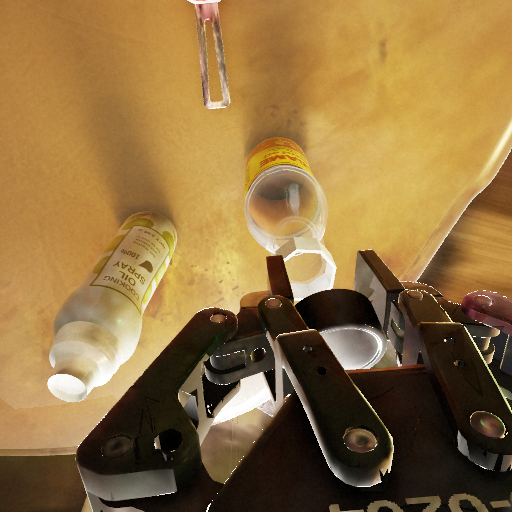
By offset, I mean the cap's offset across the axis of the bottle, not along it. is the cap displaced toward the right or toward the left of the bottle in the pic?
toward the right
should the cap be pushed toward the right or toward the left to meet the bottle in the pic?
toward the left
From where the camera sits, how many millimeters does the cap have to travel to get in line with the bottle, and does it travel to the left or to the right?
4.7 mm, to the left
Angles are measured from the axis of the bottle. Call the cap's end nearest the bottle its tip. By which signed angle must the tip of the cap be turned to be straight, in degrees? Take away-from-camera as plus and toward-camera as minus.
+14.8°
